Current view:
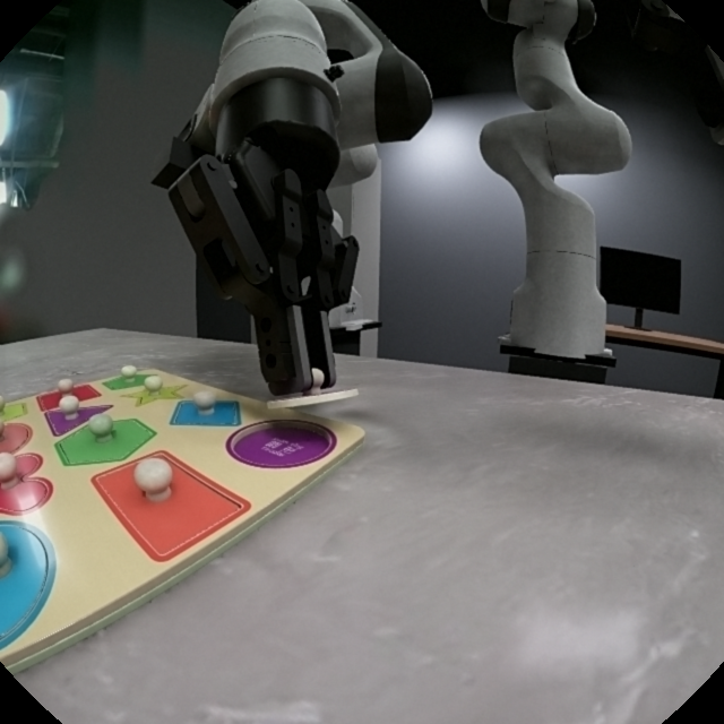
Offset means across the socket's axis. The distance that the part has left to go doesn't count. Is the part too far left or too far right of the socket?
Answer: right

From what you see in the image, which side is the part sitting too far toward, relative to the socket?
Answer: The right

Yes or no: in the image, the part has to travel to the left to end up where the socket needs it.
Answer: Yes

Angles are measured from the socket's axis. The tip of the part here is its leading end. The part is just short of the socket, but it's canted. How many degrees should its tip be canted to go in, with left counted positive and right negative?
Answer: +7°

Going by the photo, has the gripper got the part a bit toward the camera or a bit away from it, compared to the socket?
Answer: A bit away from the camera, 13 mm.

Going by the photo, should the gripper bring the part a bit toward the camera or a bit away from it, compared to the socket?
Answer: A bit toward the camera, 13 mm.

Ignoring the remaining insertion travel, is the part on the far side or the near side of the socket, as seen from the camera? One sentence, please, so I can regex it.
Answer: It is on the far side.

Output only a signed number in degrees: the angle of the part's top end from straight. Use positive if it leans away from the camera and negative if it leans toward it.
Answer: 17

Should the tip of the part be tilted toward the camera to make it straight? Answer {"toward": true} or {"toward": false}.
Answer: {"toward": false}

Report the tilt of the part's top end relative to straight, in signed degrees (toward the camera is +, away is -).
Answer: -17°
